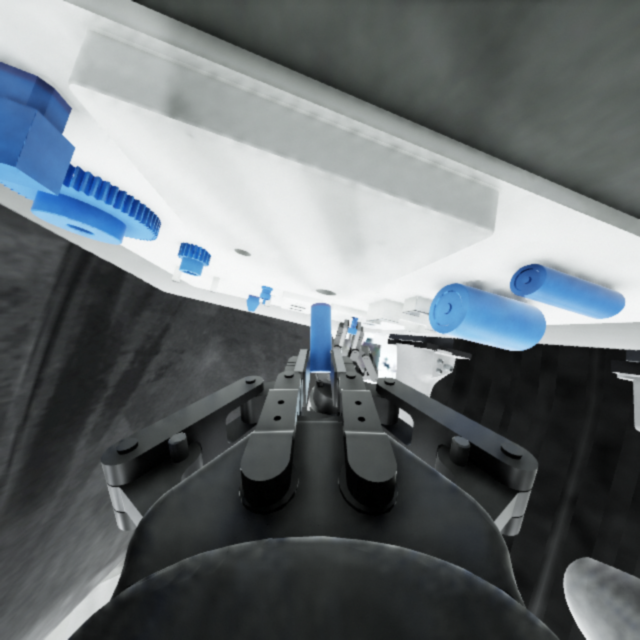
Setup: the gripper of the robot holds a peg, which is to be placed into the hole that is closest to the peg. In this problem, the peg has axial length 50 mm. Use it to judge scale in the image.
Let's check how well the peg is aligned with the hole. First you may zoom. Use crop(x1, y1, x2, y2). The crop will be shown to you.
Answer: crop(260, 270, 380, 390)
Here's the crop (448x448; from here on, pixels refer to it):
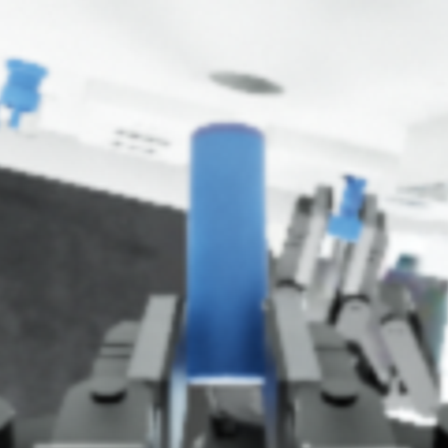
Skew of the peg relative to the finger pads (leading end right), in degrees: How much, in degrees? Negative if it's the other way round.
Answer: 0
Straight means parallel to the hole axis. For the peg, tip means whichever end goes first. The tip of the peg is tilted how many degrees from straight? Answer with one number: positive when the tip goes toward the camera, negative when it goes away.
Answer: -12°
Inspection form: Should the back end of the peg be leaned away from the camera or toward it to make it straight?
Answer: The back end should be leaned 12° away from the camera.
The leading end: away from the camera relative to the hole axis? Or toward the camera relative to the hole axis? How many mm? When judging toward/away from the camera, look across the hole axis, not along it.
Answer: Can't tell exactly from this view: probably between 13.0 mm toward and 2.0 mm away. A closer look or another angle would help.
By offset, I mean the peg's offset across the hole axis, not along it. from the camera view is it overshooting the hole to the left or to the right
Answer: to the left
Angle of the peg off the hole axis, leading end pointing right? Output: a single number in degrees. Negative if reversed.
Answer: -11
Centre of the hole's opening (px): (247, 84)
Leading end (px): (227, 135)
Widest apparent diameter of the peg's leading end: 76 px
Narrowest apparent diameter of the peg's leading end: 27 px
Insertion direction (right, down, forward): [0.20, -0.97, 0.10]
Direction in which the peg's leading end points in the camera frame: [0.00, -0.95, 0.30]
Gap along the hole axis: 12.1 mm
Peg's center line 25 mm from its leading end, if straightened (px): (203, 252)
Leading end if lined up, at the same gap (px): (235, 139)
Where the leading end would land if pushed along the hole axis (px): (238, 79)
